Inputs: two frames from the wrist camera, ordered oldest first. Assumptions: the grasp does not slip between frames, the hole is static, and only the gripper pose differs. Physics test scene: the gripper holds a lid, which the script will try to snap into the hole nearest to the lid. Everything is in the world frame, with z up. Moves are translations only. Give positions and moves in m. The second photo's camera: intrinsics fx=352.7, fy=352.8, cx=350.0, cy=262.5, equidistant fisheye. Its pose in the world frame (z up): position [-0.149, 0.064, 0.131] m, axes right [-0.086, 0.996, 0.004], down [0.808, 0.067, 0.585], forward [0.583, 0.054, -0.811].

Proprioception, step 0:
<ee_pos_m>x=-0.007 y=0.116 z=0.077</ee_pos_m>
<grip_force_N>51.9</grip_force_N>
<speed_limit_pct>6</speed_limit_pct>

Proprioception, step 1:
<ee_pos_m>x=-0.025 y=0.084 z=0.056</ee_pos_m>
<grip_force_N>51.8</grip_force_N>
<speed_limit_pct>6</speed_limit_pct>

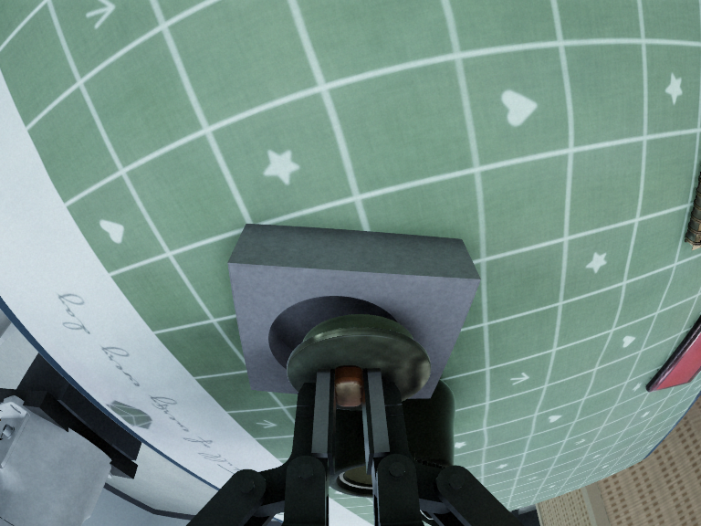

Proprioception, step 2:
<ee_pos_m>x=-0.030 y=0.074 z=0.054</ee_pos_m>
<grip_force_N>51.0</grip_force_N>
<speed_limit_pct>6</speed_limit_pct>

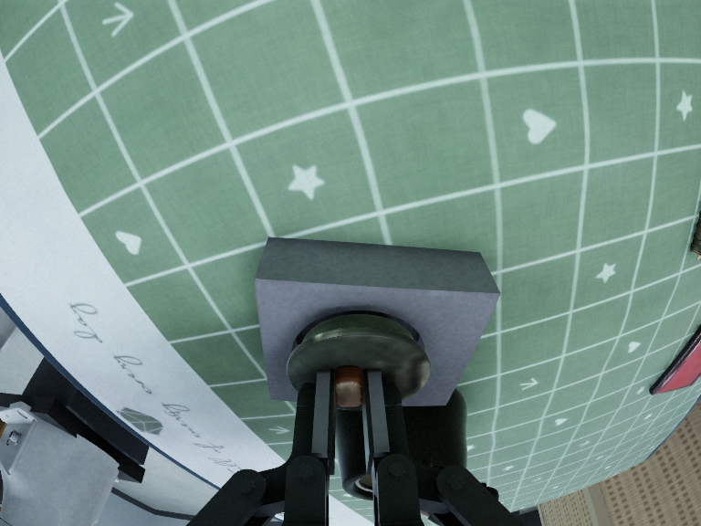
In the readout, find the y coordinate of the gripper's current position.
0.074
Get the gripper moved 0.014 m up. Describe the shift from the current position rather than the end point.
x=0.000 y=0.000 z=0.014
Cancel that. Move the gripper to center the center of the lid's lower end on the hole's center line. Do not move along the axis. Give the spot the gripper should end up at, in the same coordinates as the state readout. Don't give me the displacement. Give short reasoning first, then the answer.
Now at x=-0.030 y=0.074 z=0.054
Move by x=0.007 y=0.001 z=0.000
x: -0.030 + 0.007 = -0.023
y: 0.074 + 0.001 = 0.075
z: 0.054 + 0.000 = 0.054
So: x=-0.023 y=0.075 z=0.054
